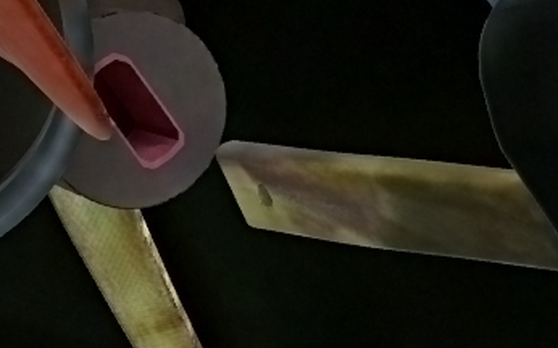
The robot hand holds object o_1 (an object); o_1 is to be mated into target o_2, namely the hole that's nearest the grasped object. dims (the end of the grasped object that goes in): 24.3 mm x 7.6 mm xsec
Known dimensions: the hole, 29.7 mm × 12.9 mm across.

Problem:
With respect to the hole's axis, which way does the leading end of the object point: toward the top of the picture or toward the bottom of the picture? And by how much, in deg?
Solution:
5 degrees down

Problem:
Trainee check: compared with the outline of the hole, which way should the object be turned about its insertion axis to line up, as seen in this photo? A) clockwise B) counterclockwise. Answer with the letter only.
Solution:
B

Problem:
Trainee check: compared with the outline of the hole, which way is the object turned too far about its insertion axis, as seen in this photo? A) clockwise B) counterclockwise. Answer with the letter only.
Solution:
A

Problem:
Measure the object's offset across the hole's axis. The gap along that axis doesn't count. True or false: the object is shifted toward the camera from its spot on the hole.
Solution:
False

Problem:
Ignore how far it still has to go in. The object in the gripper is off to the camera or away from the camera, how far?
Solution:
Away from the camera, 25.2 mm.

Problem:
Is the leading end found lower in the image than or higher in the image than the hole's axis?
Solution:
Lower
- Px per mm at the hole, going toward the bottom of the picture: 3.7
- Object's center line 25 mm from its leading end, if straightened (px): (279, 196)
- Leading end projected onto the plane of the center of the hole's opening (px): (206, 173)
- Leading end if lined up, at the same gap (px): (164, 118)
